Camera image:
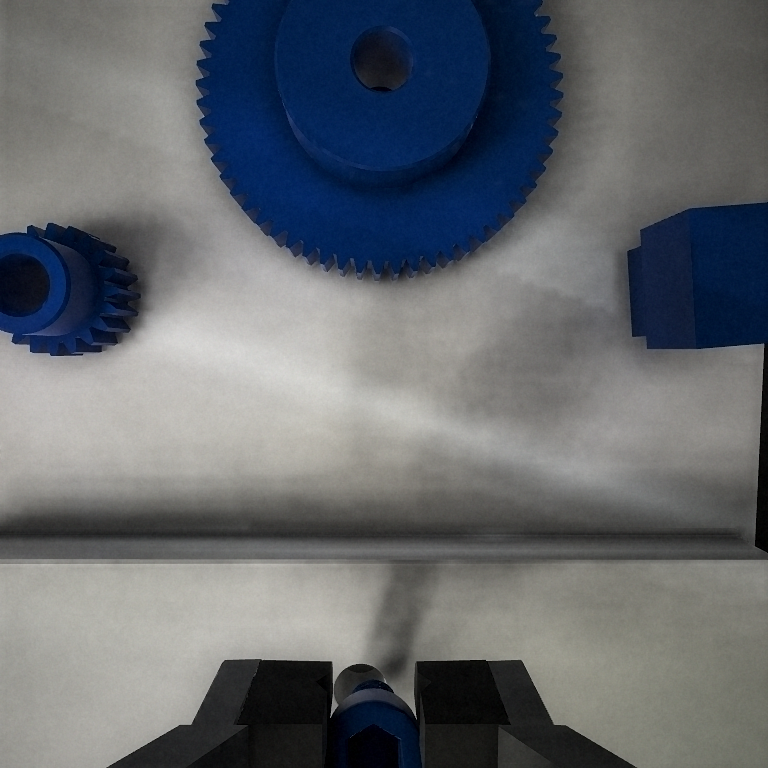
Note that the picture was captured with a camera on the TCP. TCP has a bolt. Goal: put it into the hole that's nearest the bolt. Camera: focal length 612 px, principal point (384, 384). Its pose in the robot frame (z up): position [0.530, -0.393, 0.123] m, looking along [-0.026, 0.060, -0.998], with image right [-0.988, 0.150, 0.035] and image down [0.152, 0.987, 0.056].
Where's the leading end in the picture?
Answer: (372, 705)

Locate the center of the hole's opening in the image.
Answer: (360, 689)

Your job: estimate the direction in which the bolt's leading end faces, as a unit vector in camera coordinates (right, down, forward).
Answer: [-0.02, 0.28, 0.96]

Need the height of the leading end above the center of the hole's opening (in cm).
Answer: 0.46 cm

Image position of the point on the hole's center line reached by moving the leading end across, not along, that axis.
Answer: (360, 705)

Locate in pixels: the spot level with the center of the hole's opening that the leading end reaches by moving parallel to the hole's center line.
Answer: (372, 690)

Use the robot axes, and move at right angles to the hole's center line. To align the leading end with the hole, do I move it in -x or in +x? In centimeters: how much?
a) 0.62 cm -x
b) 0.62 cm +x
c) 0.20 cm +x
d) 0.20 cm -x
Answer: c

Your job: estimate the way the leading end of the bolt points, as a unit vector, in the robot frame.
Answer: [0.04, 0.33, -0.94]

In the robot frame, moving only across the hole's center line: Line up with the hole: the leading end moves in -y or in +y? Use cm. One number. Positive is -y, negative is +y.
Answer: 0.04

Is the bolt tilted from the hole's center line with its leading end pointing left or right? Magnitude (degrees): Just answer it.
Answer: right, 0.6 degrees

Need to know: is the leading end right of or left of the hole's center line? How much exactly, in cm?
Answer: right, 0.21 cm

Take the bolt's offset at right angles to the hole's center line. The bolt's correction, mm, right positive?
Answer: -2.1 mm

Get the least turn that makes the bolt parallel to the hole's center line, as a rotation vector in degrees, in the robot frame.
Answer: [-19, 2, 0]

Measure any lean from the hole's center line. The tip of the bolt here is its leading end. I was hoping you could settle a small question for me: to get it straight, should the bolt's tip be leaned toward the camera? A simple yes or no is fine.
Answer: Yes

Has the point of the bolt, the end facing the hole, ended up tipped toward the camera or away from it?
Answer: Away from it
